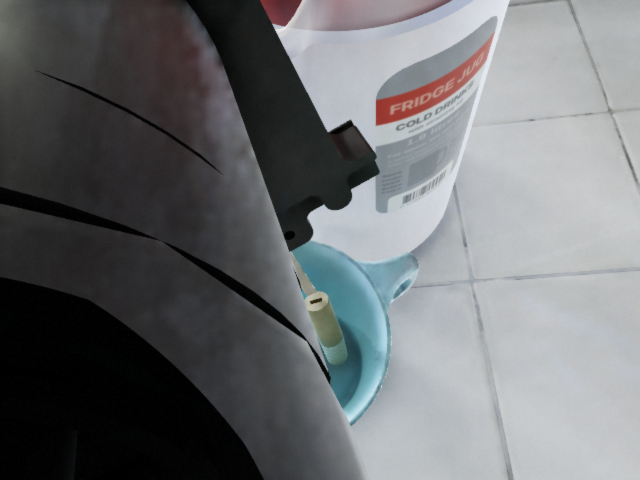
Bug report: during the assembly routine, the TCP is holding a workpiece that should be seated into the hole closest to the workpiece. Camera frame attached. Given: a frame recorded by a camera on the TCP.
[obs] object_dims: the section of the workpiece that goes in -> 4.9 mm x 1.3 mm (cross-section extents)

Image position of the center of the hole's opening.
(315, 301)
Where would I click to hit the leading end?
(311, 293)
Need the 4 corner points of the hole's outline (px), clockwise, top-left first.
(309, 301), (321, 297), (322, 301), (310, 304)
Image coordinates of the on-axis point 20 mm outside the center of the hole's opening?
(303, 270)
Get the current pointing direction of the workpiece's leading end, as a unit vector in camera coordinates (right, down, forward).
[0.46, 0.76, 0.46]
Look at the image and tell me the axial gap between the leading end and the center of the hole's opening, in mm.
4
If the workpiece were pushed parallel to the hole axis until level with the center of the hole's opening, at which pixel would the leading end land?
(314, 298)
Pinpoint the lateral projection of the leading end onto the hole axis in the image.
(313, 296)
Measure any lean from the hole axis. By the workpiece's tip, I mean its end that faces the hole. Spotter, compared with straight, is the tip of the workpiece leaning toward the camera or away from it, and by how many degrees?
Toward the camera, 11°
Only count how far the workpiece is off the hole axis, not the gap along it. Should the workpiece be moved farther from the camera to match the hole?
No
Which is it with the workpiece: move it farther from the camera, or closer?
Move it closer to the camera, 2 mm.
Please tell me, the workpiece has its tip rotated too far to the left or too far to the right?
Too far to the right.
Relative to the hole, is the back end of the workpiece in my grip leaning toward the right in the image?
No
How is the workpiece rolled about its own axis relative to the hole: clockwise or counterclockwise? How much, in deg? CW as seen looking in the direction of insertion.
Unclear from this view: probably between 22 degrees clockwise and 8 degrees counterclockwise. A closer look or another angle would help.
